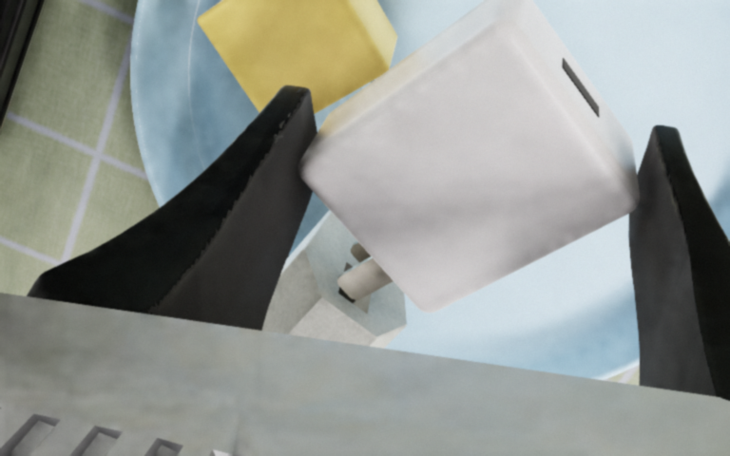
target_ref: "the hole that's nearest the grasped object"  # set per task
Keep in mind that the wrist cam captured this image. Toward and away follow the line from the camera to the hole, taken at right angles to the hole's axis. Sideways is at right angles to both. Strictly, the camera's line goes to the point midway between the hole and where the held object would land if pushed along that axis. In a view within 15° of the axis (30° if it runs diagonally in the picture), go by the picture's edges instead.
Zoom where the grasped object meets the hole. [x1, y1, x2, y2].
[230, 60, 570, 400]
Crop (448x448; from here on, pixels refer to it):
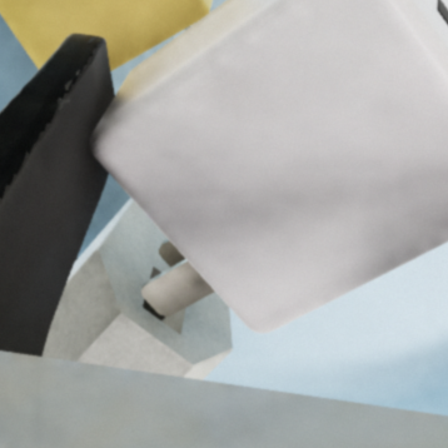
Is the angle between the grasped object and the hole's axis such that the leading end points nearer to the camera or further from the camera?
further
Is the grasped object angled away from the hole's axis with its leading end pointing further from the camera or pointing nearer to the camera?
further
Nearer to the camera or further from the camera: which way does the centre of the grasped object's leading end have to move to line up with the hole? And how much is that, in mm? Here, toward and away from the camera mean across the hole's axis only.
further, 4.6 mm
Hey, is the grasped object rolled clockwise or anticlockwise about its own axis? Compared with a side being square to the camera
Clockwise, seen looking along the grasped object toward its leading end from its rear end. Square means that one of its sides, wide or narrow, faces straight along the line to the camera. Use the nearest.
anticlockwise
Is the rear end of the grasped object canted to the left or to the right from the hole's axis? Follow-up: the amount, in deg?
right, 14°
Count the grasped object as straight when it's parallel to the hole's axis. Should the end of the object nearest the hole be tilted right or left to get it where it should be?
right
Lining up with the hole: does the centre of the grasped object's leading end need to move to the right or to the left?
right
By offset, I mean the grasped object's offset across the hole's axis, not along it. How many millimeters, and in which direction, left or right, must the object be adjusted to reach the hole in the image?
3.1 mm, right
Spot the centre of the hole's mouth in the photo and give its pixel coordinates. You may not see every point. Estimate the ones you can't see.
[166, 299]
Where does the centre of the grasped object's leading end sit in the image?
[159, 281]
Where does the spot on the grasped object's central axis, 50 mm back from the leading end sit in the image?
[398, 143]
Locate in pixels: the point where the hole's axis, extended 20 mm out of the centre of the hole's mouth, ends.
[236, 225]
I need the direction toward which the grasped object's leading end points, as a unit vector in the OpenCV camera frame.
[-0.74, 0.45, 0.50]
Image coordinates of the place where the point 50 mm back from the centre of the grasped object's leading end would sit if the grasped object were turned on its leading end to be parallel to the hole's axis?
[352, 74]
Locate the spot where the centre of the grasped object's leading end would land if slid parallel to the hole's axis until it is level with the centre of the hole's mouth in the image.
[146, 296]
